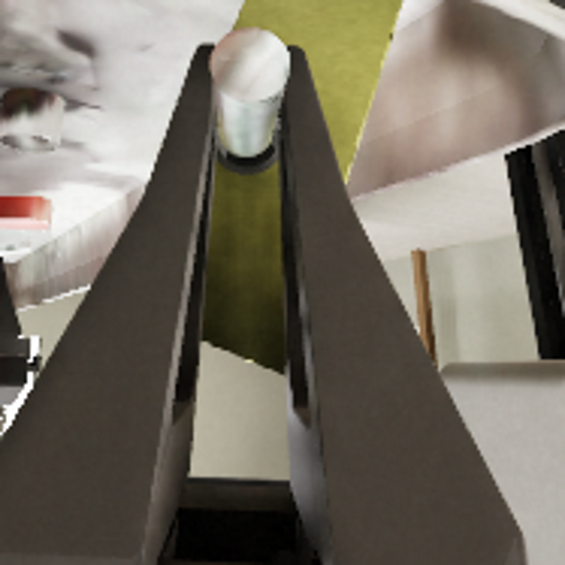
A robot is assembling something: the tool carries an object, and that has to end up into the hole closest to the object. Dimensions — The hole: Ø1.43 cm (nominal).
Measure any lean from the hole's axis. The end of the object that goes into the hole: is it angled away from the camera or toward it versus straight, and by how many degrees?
Away from the camera, 4.5°

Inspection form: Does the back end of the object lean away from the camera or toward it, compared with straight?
The back end leans 4.5° toward the camera.

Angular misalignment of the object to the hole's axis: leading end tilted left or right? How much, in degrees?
3.8° left

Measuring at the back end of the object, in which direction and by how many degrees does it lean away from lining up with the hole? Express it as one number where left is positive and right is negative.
-3.8°
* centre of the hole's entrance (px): (247, 137)
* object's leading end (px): (245, 132)
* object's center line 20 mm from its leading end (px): (247, 103)
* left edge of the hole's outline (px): (217, 142)
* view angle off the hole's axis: 20.1°
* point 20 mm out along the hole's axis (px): (242, 103)
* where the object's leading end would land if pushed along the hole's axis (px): (246, 137)
